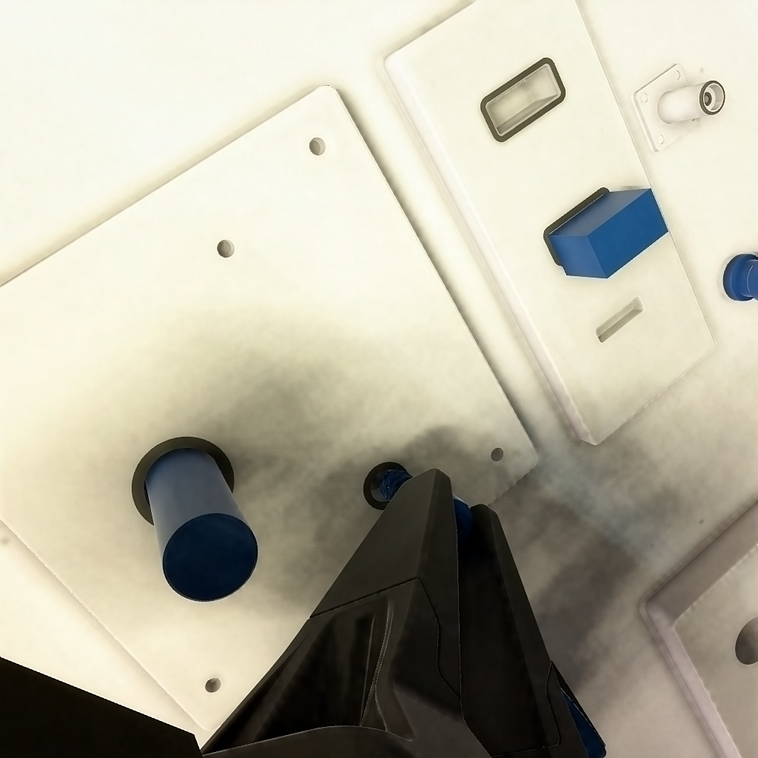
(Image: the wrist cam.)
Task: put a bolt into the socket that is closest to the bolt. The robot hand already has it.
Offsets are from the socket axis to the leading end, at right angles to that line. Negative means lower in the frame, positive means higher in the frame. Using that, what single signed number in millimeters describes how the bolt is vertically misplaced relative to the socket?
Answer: +1.2 mm

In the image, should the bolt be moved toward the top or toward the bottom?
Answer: Bottom

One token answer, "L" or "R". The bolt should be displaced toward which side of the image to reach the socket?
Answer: L

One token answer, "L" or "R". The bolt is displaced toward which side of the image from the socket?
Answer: R
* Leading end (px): x=394, y=483
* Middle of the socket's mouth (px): x=387, y=486
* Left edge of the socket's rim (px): x=370, y=488
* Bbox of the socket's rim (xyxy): [370, 469, 403, 503]
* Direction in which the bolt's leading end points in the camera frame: [-0.38, -0.19, 0.91]
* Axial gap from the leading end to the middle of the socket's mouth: 2.2 mm
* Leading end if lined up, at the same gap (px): x=390, y=489
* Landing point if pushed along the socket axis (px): x=391, y=480
